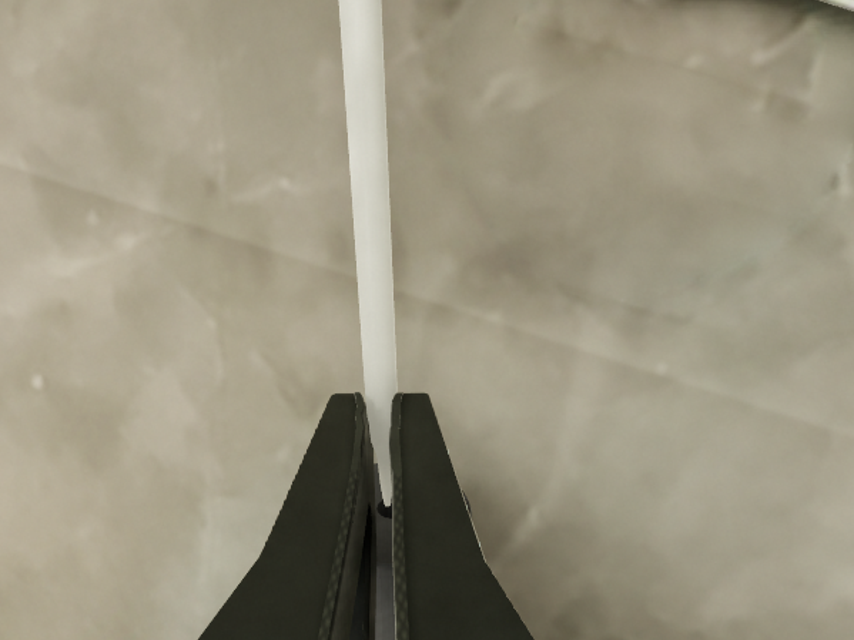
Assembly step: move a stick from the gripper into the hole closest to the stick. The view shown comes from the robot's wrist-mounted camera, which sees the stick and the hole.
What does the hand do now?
Swing the stick's rear end 7° to the far side, pivoting on its leading end. Shift the stick 1 mm right and 9 mm to the far side. Then guide it straight in.
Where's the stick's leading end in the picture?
(387, 505)
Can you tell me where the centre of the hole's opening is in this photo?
(392, 508)
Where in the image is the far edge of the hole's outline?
(392, 498)
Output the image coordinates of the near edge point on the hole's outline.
(392, 518)
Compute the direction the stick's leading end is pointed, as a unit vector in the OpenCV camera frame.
[0.08, 0.87, 0.50]
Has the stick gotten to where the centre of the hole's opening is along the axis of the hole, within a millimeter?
no
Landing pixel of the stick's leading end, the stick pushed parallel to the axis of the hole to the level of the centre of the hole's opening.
(389, 546)
